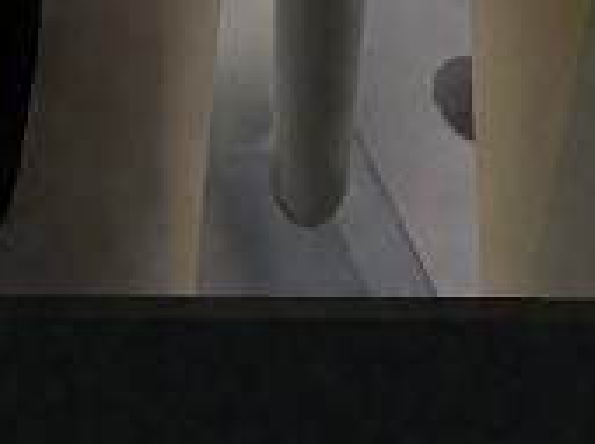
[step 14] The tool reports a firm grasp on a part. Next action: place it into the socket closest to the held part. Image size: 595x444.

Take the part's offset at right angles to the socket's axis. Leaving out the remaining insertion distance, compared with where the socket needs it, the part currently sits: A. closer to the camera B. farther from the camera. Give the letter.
A

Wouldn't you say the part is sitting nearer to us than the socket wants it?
Yes

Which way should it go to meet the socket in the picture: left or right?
Right

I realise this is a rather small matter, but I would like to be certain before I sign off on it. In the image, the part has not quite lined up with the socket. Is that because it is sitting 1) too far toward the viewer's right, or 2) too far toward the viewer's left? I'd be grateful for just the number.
2

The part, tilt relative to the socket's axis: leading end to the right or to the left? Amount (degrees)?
0°

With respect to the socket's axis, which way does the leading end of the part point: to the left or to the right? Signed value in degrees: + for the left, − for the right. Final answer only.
0

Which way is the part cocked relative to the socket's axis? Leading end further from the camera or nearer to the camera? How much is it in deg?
0°
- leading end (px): x=309, y=188
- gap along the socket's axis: 8.2 mm
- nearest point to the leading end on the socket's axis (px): x=485, y=64
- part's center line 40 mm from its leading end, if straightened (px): x=315, y=25
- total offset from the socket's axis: 20.7 mm
